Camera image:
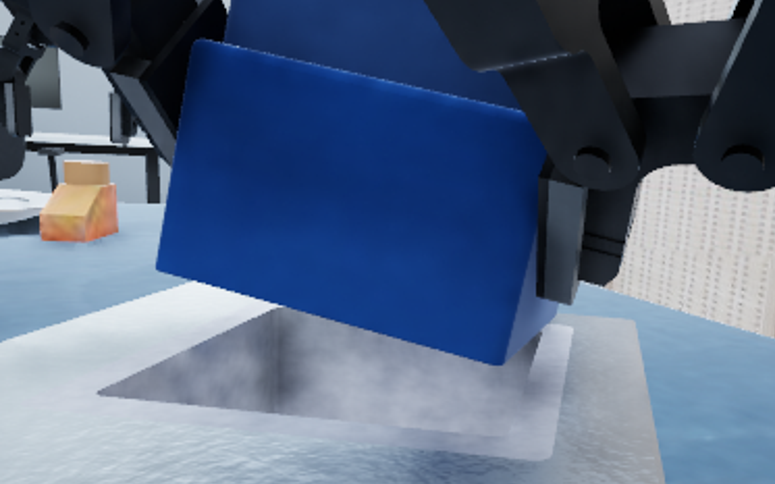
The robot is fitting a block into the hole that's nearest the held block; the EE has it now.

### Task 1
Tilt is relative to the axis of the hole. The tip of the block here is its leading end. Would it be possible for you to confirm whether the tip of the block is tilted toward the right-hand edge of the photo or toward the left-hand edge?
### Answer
It is tilted toward the left-hand edge.
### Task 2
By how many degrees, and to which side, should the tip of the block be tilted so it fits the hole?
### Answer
10.1° to the right
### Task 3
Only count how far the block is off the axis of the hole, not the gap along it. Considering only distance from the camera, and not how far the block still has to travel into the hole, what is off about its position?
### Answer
It is too far from the camera
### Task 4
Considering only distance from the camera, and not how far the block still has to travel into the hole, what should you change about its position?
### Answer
Move it closer to the camera
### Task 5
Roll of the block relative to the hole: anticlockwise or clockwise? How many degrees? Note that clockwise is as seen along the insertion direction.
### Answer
5.2° clockwise
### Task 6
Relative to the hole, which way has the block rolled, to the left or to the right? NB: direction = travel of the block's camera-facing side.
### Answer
left
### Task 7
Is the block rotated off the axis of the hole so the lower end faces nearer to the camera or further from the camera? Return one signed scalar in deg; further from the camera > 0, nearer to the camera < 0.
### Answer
-1.1
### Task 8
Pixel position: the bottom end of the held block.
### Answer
[389, 296]
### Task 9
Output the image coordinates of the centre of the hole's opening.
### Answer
[363, 355]
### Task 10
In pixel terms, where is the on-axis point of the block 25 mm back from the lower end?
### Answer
[414, 177]
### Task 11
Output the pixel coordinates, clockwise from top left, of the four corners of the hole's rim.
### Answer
[89, 394], [277, 306], [543, 330], [507, 437]
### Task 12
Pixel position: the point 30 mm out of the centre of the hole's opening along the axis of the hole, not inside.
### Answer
[367, 198]
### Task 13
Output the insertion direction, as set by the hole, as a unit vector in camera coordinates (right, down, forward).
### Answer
[-0.07, 0.98, 0.20]
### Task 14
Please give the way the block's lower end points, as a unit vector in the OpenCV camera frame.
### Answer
[-0.23, 0.96, 0.14]
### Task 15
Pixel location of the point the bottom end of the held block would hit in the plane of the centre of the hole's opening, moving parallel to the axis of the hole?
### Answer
[387, 338]
